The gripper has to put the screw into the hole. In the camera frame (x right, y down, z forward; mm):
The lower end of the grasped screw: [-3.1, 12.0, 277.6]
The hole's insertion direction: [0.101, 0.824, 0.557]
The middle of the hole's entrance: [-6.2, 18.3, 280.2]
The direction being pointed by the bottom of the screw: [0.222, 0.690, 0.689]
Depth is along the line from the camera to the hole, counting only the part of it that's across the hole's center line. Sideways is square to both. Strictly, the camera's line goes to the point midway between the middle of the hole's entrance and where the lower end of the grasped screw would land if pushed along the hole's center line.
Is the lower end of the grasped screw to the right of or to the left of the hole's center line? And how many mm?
Right, 4 mm
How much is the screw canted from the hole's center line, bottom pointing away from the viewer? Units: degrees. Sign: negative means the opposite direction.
10.0
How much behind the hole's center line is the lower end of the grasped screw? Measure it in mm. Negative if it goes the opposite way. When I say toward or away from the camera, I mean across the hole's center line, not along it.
1
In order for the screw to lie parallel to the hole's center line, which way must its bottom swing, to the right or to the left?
Left
